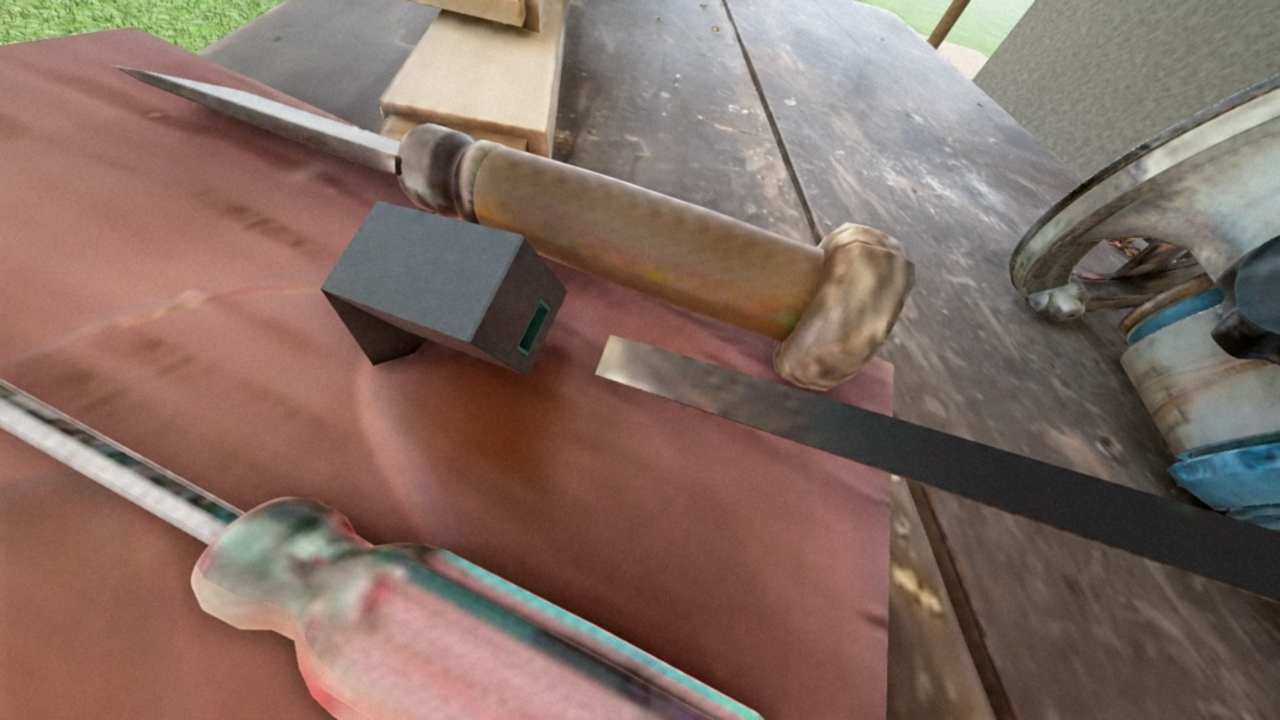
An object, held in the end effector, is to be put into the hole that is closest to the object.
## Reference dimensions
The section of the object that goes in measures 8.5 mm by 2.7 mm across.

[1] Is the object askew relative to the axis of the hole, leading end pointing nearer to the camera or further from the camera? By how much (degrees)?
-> 1.5 degrees nearer
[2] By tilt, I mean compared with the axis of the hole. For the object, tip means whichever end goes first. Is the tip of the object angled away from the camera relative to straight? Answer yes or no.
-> no
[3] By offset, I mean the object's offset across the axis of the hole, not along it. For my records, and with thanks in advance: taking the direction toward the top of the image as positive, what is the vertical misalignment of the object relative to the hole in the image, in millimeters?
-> -1 mm
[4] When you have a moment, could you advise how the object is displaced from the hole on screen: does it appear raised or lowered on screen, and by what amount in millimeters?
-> Lowered, 1 mm
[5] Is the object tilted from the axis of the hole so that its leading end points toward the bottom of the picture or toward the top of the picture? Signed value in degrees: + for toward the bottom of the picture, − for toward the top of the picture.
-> +0.6
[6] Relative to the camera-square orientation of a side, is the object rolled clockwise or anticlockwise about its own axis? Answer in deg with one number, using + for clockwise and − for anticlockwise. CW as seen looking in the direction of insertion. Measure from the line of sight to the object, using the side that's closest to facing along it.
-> +8.5
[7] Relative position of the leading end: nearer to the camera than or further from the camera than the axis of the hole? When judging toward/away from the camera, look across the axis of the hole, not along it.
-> Further
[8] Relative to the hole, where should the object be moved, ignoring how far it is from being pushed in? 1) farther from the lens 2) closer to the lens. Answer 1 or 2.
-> 2
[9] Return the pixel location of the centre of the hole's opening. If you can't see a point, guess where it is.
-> [534, 327]
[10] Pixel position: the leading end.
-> [603, 354]
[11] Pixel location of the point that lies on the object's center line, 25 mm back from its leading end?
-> [725, 393]
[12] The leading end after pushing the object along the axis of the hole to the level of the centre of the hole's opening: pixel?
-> [538, 333]
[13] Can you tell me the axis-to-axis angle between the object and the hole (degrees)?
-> 1.6
